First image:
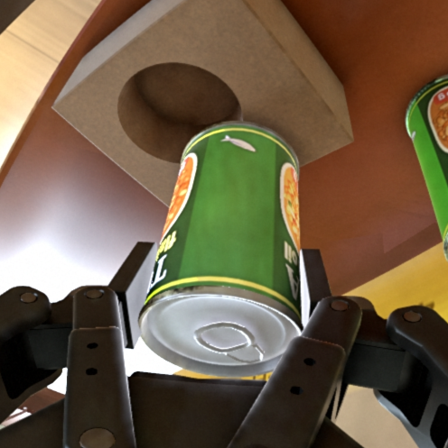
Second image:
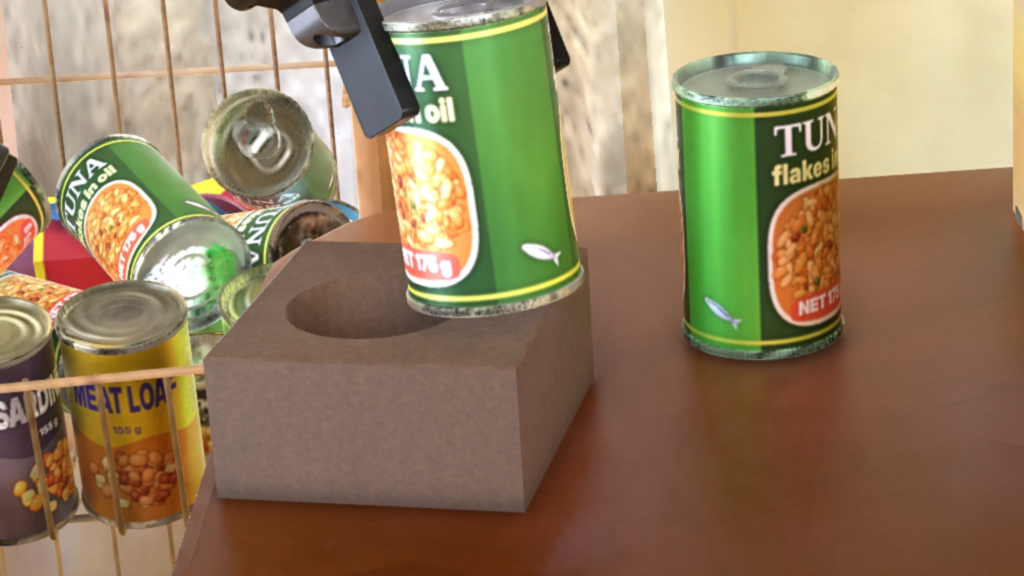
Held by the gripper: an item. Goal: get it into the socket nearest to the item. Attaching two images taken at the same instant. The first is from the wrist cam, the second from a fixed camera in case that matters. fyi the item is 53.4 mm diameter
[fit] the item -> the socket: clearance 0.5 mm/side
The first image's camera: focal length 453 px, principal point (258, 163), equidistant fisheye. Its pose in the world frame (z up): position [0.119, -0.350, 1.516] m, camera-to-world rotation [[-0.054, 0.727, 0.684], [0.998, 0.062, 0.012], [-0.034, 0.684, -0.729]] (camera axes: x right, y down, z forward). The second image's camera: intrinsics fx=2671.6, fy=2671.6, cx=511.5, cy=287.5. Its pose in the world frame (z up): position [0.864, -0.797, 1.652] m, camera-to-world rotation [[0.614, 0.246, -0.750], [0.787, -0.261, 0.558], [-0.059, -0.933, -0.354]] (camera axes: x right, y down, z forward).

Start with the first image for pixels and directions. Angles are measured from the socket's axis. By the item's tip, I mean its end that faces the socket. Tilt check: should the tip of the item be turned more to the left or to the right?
left
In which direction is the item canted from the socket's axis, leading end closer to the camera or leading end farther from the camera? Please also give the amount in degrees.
6 deg farther
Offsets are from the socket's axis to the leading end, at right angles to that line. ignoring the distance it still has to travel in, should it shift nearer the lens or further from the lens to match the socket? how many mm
nearer the lens, 20.9 mm
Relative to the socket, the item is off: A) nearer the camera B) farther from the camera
B
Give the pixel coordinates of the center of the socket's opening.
(178, 117)
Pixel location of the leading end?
(239, 170)
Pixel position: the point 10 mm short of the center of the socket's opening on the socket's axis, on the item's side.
(174, 132)
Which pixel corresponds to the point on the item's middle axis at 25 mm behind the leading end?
(235, 207)
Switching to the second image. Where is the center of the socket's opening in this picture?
(375, 304)
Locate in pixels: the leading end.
(496, 289)
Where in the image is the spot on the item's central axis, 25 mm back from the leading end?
(484, 209)
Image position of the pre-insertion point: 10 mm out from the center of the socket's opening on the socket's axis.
(372, 273)
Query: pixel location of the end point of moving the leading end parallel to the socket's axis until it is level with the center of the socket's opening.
(496, 302)
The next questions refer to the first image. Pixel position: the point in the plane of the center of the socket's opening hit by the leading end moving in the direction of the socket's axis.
(240, 164)
